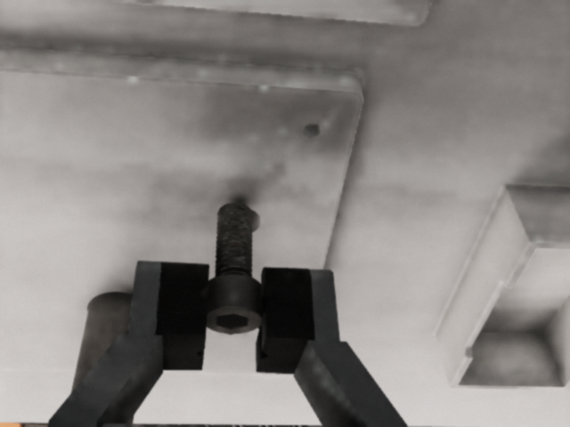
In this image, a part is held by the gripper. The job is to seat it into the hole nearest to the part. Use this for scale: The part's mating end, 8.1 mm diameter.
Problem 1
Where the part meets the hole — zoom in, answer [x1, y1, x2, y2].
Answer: [130, 130, 350, 350]
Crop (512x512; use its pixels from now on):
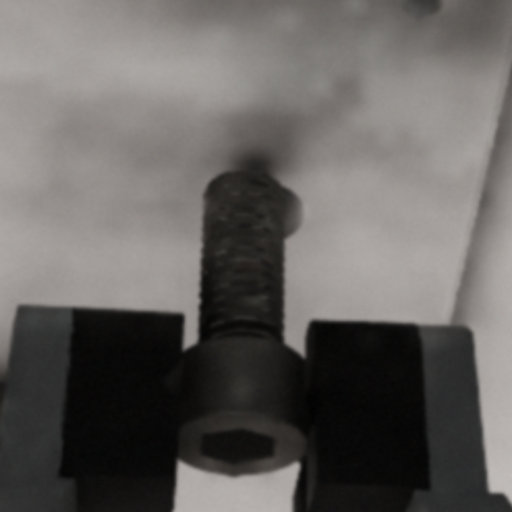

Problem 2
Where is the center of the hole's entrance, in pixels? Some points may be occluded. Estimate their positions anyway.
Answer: (262, 214)

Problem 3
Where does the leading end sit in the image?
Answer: (244, 191)

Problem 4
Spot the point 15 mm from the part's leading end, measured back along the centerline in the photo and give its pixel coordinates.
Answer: (241, 319)

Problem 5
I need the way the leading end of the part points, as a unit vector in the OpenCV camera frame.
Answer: [-0.03, -0.81, 0.58]

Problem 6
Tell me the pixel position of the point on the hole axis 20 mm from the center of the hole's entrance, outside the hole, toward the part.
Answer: (263, 361)

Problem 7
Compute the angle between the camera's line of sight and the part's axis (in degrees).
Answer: 54

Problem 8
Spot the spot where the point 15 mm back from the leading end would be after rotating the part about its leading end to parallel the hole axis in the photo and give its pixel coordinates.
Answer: (243, 302)

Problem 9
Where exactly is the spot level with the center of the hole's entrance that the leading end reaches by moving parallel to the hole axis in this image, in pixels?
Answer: (244, 166)

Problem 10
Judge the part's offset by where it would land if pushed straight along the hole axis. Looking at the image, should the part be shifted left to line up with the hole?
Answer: No

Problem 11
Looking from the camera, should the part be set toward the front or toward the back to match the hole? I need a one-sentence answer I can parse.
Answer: It should be set toward the back.

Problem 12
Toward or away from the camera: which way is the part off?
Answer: Toward the camera

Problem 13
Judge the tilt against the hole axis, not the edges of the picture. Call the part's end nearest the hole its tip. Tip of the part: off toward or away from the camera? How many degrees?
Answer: Toward, 10°

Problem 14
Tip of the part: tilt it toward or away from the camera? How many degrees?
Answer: Away, 10°

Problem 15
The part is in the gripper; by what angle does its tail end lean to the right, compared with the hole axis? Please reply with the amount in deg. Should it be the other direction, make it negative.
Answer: -1
